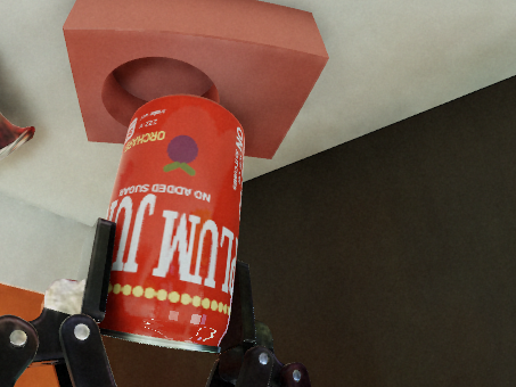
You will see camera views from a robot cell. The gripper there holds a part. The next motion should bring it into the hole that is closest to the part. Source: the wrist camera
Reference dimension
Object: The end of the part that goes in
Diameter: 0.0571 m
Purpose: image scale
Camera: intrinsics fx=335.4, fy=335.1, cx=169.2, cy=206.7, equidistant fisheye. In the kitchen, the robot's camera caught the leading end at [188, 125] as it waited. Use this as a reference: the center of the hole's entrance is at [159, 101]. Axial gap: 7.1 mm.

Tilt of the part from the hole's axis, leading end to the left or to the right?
right
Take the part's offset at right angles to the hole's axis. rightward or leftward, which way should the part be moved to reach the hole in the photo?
leftward
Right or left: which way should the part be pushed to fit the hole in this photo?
It should be pushed to the left.
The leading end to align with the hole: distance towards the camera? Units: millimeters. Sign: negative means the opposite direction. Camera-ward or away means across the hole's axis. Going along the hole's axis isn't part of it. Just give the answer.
8.6
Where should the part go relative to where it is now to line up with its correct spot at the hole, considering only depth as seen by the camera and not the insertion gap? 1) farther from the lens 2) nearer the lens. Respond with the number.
2
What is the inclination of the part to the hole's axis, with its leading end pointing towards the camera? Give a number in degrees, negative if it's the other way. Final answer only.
1
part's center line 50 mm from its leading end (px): [173, 217]
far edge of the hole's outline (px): [158, 135]
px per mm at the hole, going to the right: 2.0
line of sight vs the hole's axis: 48 degrees
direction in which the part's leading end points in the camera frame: [0.15, -0.91, 0.39]
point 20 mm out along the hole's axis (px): [155, 133]
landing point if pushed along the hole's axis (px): [188, 114]
